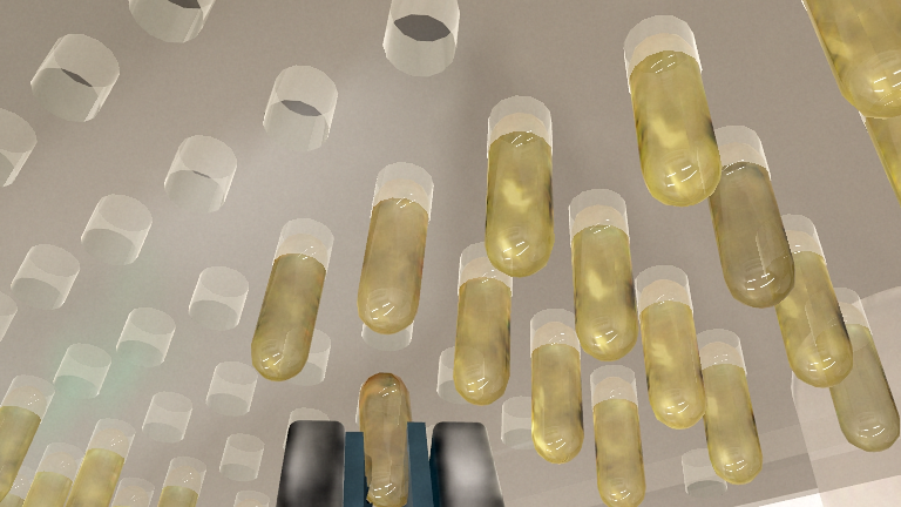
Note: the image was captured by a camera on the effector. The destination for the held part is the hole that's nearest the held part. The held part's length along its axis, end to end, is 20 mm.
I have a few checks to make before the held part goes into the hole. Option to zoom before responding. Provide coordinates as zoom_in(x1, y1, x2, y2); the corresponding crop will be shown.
zoom_in(250, 237, 520, 507)
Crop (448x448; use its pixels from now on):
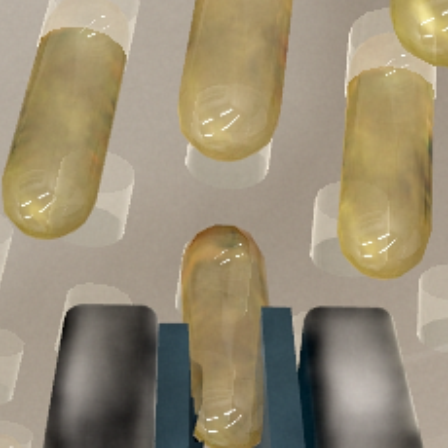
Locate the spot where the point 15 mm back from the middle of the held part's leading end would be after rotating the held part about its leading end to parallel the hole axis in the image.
(195, 427)
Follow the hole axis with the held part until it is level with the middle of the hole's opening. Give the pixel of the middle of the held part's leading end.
(229, 181)
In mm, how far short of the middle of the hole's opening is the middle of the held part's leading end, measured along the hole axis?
5 mm
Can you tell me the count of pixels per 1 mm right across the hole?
13.1
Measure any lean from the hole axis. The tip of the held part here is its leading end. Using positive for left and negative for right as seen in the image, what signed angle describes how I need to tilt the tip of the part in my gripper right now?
-7°
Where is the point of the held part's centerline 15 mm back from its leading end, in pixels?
(230, 388)
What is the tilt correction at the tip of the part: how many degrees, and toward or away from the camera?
18° toward the camera
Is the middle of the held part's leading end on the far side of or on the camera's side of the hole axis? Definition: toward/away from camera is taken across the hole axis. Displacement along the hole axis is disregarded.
Far side
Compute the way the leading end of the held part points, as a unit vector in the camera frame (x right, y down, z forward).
[-0.11, -0.52, 0.85]
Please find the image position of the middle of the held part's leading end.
(221, 238)
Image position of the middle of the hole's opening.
(226, 165)
